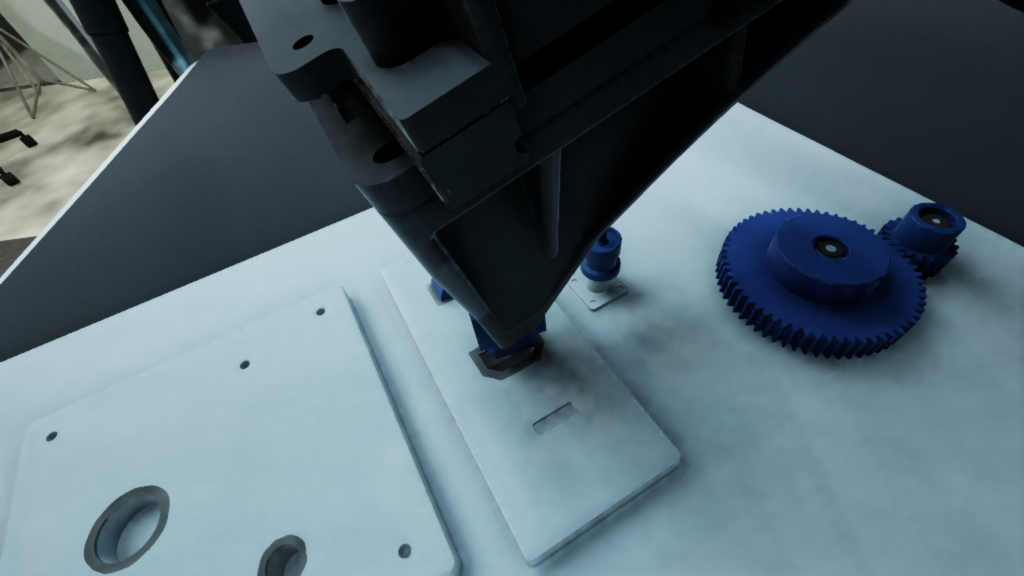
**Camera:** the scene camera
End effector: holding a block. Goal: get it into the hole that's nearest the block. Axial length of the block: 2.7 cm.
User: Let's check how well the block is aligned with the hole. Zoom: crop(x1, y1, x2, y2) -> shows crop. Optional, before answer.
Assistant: crop(440, 260, 580, 400)
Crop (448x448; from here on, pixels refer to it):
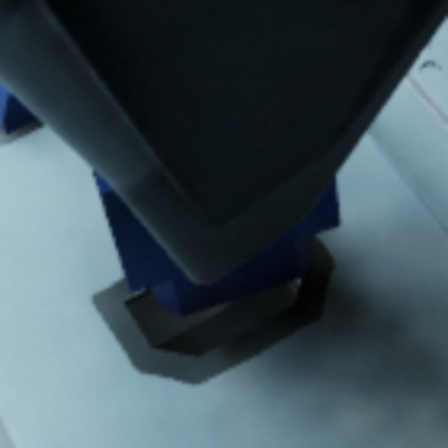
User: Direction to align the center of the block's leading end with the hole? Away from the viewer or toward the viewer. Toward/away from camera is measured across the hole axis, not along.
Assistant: Toward
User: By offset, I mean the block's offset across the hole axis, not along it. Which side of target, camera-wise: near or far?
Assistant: Far.
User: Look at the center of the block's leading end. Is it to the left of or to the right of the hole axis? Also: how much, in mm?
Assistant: Right, 1 mm
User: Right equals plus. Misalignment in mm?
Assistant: 1 mm
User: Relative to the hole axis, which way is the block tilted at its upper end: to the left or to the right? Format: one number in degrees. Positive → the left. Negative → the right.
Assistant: 1
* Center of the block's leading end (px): x=230, y=266
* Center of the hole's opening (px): x=222, y=295
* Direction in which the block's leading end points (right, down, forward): [0.11, 0.62, 0.78]
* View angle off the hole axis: 31°
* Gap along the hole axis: 3 mm
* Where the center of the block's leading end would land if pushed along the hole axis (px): x=233, y=280
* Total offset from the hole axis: 2 mm
